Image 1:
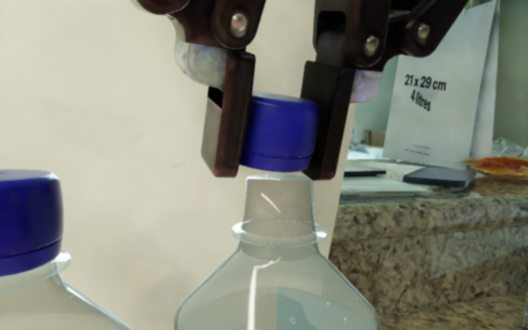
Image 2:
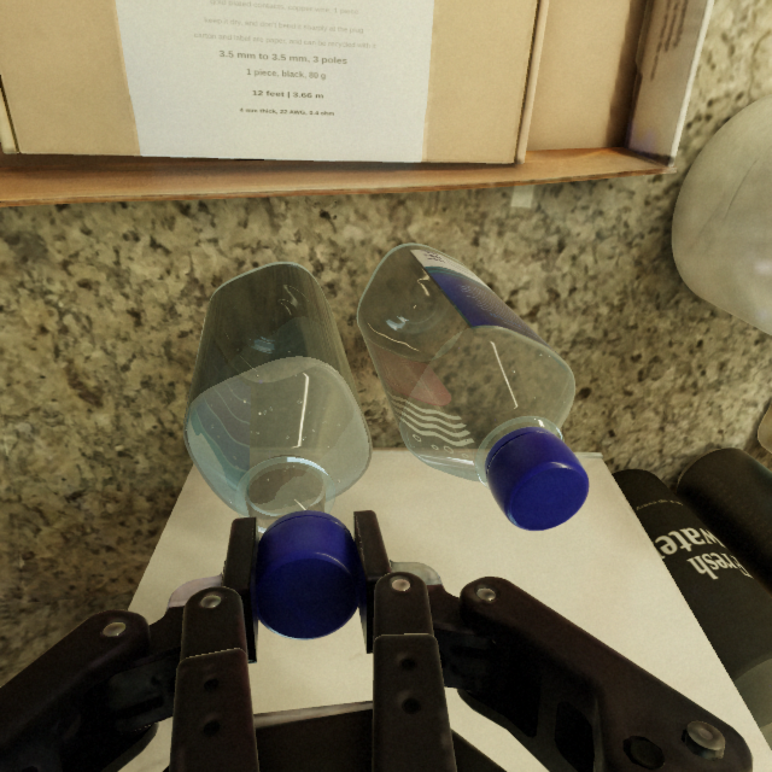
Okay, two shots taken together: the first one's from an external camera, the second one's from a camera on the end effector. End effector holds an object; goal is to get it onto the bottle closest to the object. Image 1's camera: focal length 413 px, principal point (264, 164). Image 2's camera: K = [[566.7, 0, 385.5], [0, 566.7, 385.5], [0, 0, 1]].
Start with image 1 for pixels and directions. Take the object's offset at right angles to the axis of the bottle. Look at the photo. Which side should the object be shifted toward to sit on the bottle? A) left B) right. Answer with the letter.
B

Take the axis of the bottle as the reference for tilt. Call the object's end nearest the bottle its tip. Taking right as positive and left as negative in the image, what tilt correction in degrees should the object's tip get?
7°

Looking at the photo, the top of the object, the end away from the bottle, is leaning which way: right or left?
right

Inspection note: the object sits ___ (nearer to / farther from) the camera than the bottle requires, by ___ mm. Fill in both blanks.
Nearer to, 2 mm

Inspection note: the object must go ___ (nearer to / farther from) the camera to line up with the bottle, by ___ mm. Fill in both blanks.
Farther from, 2 mm

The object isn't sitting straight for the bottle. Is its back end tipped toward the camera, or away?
Toward

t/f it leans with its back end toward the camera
true

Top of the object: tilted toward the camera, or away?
Toward
